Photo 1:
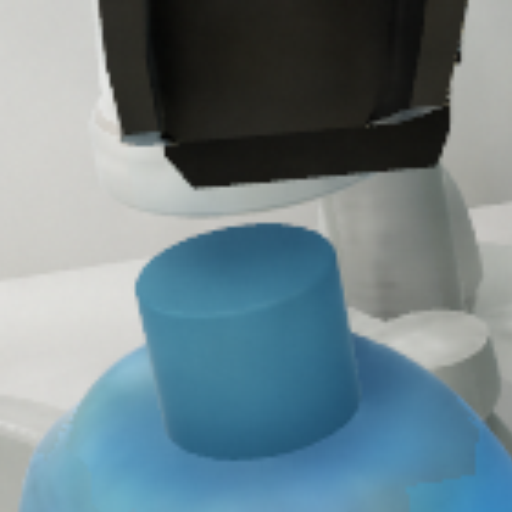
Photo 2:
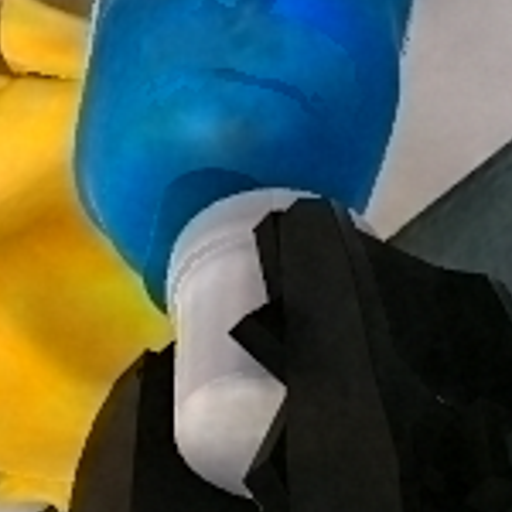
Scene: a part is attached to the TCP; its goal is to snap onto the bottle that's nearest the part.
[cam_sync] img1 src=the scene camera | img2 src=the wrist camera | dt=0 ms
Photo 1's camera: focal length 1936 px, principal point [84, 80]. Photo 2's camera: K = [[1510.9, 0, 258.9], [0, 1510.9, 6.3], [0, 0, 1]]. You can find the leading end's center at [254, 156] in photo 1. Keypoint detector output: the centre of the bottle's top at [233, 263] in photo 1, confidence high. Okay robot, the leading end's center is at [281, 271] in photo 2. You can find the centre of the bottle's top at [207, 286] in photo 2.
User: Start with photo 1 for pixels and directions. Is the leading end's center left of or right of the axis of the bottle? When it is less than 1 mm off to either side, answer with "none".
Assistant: Right
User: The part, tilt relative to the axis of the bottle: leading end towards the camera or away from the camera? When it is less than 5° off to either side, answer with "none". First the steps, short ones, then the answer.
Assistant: If it were straight, the part would be seen about 68° from end-on
It's seen about 69° from end-on
Its back end leans 69 - 68 = 1° away from the camera, so its leading end points towards the camera
Final answer: none
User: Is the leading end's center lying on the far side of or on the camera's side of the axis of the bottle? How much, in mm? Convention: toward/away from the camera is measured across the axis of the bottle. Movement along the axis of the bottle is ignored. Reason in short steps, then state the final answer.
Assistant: Photo 1: leading end at [254, 156], bottle at [233, 263]
Photo 2: leading end at [281, 271], bottle at [207, 286]
Let g be the gap along the axis, d the offset away from photo 1's camera, and s the offset to the right in photo 1
s ≈ 3.1 mm
In photo 1 it looks 8.1 mm out along the axis: 0.91 g + 0.42 d = 8.1
In photo 2 it looks -2.9 mm out along the axis: 0.71 g - 0.62 d + 0.34 s = -2.9
Solving: g = 3.9 mm, d = 10.8 mm
Final answer: Far side, 10.8 mm
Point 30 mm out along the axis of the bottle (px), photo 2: [174, 498]
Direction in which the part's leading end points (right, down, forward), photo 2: [0.07, -0.55, 0.83]
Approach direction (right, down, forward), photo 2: [0.08, -0.56, 0.82]
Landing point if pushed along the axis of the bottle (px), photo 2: [284, 246]
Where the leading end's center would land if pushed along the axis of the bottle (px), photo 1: [262, 201]
